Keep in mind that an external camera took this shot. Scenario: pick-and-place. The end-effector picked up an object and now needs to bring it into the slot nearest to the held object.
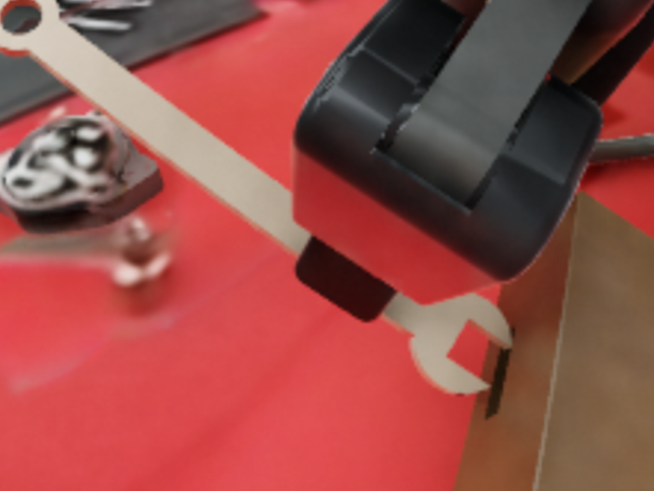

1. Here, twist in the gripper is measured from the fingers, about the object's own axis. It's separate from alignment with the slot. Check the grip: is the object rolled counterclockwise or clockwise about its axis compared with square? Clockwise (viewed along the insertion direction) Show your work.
Across its leading end, its midline runs from x=482, y=395 to x=512, y=341
Square in the fingers, that would run from x=488, y=391 to x=506, y=344
So it's rolled about 22° clockwise
=> clockwise
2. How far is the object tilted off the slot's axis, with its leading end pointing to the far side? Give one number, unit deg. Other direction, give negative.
-7
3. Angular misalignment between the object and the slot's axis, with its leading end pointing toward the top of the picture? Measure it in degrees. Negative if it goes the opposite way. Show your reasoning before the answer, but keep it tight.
Leading end at x=498, y=367
50 mm back along its center line: x=322, y=246
If it were straight, that would be at x=314, y=261
The difference has a component of 18.1 px toward the top of the picture
At about 4.44 px/mm, that's 18.1 / 4.44 = 4.1 mm
Its back end leans asin(4.1 / 50) = 5° that way, so its leading end points toward the bottom of the picture
=> -5
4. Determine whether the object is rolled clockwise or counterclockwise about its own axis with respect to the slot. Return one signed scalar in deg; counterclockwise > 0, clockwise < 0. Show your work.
Across its leading end, its midline runs from x=482, y=395 to x=512, y=341
Matched to the slot, that would run from x=488, y=391 to x=506, y=344
So it's rolled about 21° clockwise
=> -21
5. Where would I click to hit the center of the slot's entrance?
x=500, y=372
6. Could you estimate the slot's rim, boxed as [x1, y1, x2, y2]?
[483, 325, 515, 421]
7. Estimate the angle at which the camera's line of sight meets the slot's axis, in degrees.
67 deg
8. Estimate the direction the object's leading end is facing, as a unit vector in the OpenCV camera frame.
[0.81, 0.58, 0.03]
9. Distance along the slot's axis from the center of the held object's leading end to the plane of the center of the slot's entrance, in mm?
1.1 mm
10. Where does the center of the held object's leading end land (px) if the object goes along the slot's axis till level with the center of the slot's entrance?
x=501, y=369
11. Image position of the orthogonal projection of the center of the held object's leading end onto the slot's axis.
x=496, y=370
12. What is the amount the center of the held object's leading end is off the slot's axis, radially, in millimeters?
0.6 mm
